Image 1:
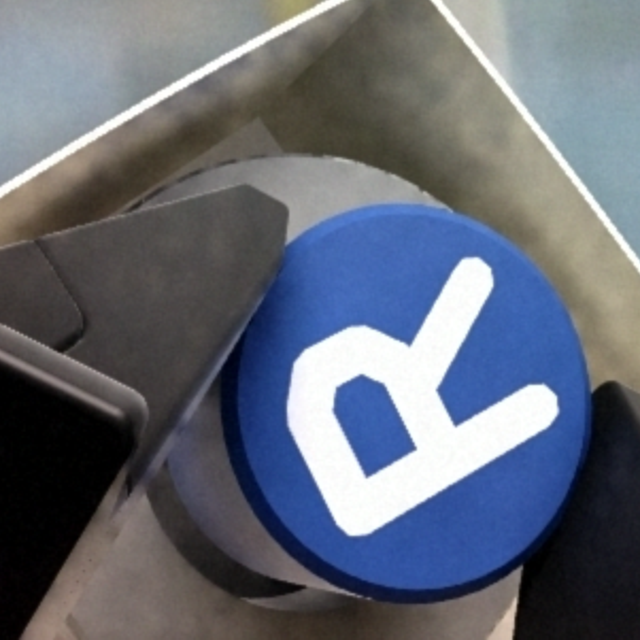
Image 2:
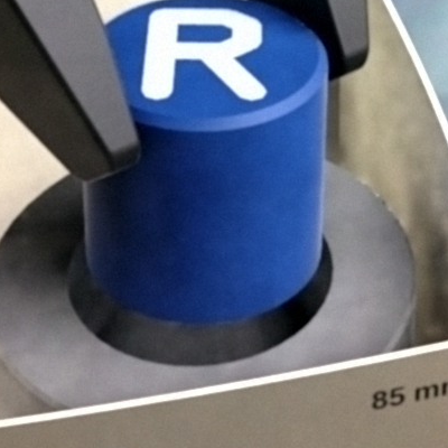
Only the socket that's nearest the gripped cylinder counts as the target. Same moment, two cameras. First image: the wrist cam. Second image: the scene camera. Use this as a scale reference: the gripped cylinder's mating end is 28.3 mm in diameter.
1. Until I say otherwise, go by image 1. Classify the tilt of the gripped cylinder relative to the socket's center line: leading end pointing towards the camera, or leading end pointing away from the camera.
Away

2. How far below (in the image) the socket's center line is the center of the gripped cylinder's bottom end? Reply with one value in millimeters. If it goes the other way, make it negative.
0

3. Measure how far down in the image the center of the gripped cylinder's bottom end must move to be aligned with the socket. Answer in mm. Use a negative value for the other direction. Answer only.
0

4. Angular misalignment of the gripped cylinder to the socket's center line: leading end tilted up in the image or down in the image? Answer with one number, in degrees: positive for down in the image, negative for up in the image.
1

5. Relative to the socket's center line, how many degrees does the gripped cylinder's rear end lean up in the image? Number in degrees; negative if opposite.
1

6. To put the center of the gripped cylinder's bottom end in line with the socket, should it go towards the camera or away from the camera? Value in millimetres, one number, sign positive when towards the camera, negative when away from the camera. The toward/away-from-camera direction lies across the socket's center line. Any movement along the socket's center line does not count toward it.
0
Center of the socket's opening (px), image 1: (310, 426)
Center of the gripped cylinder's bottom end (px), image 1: (316, 420)
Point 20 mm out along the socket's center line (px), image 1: (385, 414)
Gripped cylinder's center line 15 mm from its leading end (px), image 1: (361, 409)
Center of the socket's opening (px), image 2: (200, 269)
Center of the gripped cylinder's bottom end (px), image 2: (204, 252)
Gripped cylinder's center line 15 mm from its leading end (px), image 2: (204, 151)
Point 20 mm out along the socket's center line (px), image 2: (194, 140)
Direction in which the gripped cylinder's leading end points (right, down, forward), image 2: [-0.03, 0.89, 0.45]
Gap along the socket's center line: 3 mm
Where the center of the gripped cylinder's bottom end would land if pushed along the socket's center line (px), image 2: (204, 269)
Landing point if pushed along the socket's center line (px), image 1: (308, 422)
